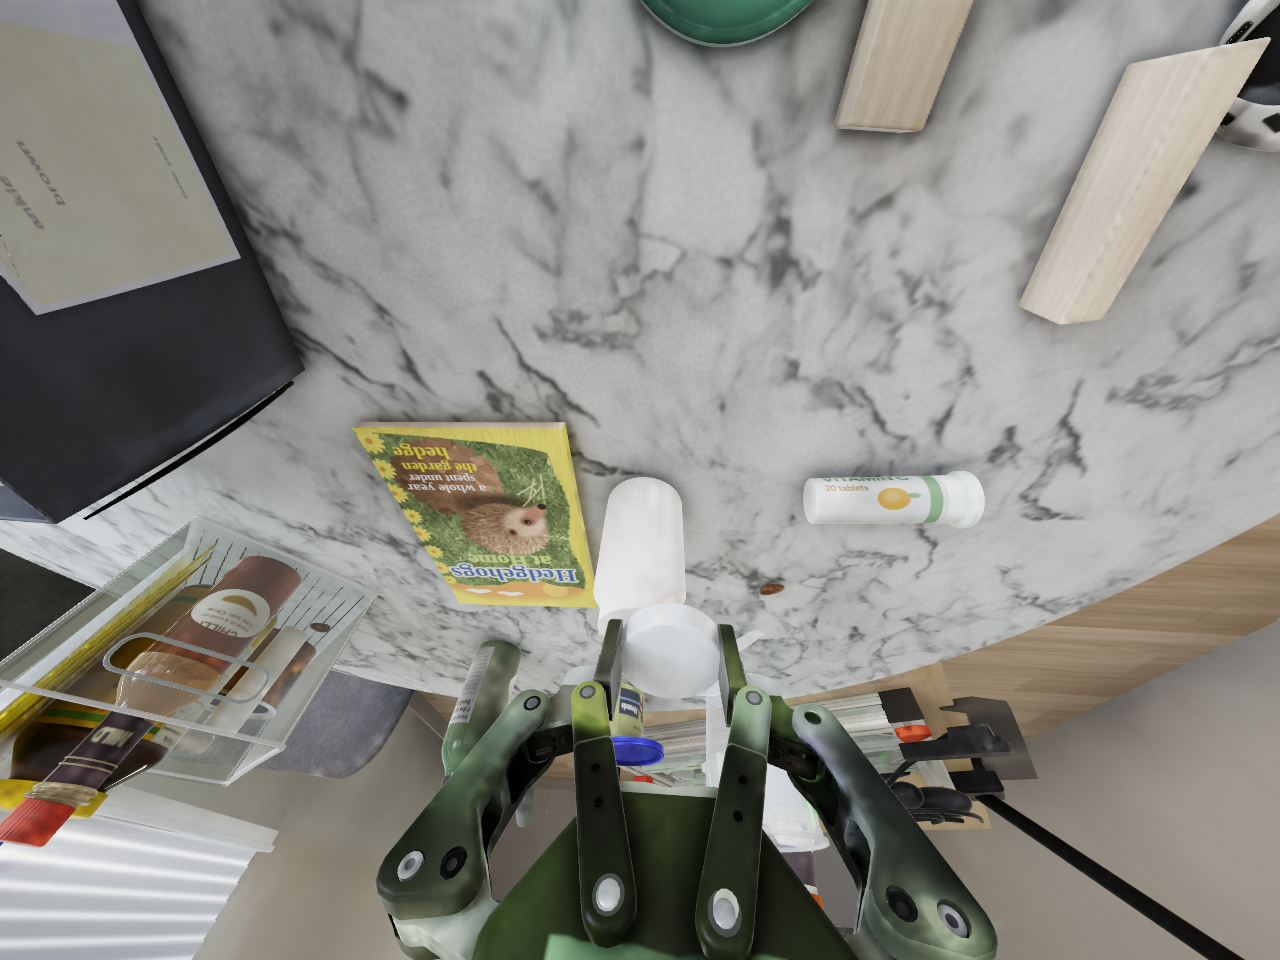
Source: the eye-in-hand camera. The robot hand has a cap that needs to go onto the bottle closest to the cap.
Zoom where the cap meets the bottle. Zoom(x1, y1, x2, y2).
zoom(540, 540, 830, 830)
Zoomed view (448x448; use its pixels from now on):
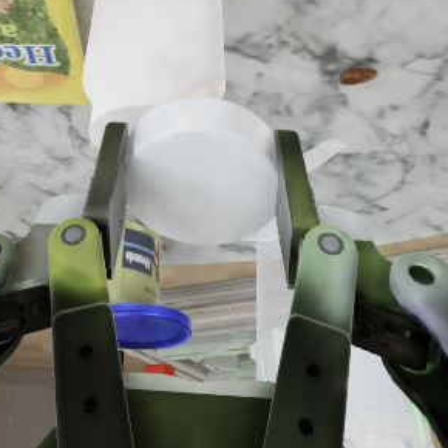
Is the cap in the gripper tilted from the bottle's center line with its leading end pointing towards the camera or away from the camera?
Away
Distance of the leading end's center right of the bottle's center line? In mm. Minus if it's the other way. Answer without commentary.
16.6
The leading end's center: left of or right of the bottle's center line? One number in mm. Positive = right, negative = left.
16.6
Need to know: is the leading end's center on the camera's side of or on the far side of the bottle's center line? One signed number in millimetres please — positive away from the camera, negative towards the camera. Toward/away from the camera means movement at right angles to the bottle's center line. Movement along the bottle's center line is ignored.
-8.6
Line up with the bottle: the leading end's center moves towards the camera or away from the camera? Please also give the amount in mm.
8.6 mm away
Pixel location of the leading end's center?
(201, 156)
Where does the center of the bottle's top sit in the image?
(150, 138)
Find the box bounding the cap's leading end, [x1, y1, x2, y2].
[126, 96, 278, 209]
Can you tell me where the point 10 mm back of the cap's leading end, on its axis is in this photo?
(201, 182)
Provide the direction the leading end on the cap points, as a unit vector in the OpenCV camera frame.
[0.08, -0.41, 0.91]
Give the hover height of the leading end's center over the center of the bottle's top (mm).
9.5
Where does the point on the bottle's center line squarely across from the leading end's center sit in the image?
(148, 166)
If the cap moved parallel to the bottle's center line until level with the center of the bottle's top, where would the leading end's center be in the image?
(201, 127)
